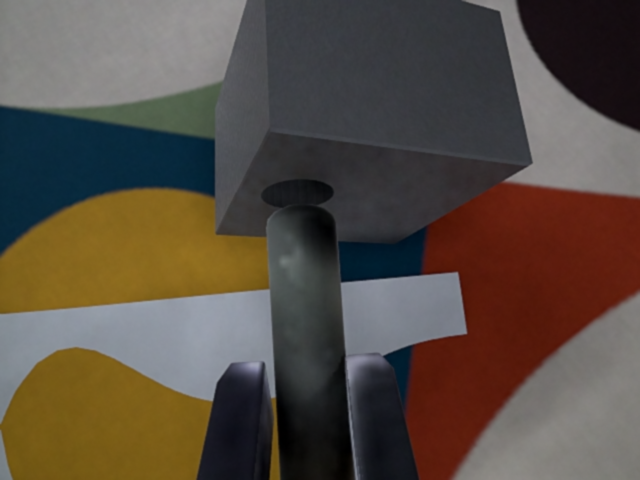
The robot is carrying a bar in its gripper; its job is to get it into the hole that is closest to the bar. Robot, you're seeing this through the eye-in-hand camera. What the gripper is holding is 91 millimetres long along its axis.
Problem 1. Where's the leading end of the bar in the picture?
(299, 204)
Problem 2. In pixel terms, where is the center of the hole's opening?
(297, 195)
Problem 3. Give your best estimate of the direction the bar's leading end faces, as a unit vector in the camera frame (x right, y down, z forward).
[-0.07, -0.99, 0.11]
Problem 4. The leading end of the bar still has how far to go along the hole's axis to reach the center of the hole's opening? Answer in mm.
3.1 mm
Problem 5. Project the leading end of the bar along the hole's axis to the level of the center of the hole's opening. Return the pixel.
(299, 191)
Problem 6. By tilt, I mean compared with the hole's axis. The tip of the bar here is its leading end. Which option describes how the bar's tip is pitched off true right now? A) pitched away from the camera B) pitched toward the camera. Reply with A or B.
B
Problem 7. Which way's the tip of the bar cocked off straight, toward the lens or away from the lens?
Toward
